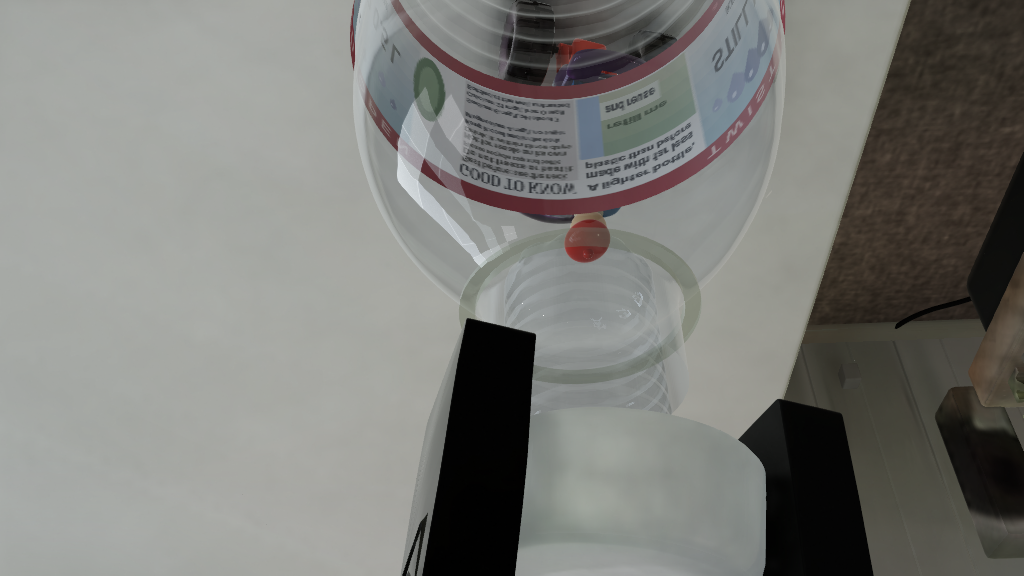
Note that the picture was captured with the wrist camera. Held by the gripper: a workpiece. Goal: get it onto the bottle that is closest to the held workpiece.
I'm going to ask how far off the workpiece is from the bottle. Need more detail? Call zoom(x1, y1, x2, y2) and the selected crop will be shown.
zoom(430, 166, 840, 576)
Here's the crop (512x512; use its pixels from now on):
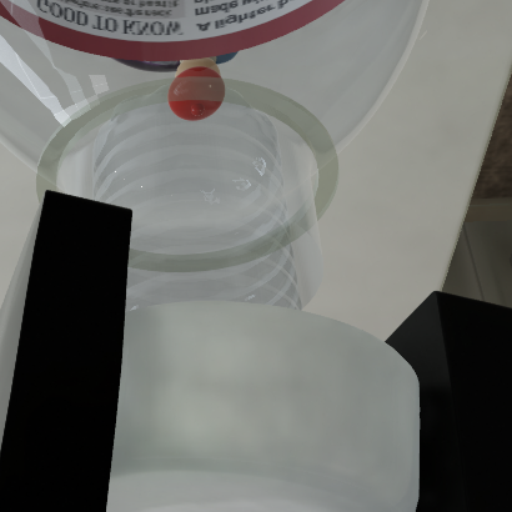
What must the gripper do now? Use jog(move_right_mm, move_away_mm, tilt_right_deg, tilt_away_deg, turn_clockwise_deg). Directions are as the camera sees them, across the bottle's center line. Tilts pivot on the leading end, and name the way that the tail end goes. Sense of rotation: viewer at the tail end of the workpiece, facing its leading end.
jog(-3.3, -2.5, 8, -7, 0)
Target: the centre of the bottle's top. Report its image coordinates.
(192, 279)
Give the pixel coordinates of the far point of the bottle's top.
(199, 346)
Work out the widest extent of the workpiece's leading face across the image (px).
349 px
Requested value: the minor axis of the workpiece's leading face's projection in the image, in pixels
132 px
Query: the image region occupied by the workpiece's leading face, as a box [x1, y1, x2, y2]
[70, 297, 418, 433]
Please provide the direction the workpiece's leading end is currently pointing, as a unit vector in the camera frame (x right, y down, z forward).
[0.13, -0.83, 0.54]
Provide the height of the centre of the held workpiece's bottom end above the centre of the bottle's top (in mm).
8.0 mm
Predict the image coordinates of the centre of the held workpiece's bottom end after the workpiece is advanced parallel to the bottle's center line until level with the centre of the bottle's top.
(232, 292)
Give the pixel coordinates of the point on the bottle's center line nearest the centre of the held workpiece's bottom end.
(198, 361)
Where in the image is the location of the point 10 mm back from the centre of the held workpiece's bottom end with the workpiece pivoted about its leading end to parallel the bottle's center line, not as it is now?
(251, 490)
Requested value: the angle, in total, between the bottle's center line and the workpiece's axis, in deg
10.7°
